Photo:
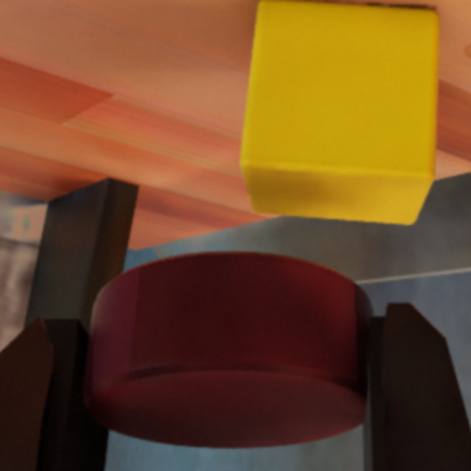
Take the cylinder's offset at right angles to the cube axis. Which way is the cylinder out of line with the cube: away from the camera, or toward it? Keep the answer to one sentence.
It is out of line toward the camera.
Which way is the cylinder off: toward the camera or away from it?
Toward the camera, 3 mm.
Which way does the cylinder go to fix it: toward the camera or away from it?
Away from the camera, 3 mm.
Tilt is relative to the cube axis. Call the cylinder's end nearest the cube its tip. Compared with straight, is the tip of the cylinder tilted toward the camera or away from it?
The tip is tilted 14° away from the camera.
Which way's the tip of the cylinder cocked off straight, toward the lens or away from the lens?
Away
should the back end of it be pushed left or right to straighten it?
left
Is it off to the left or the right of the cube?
left
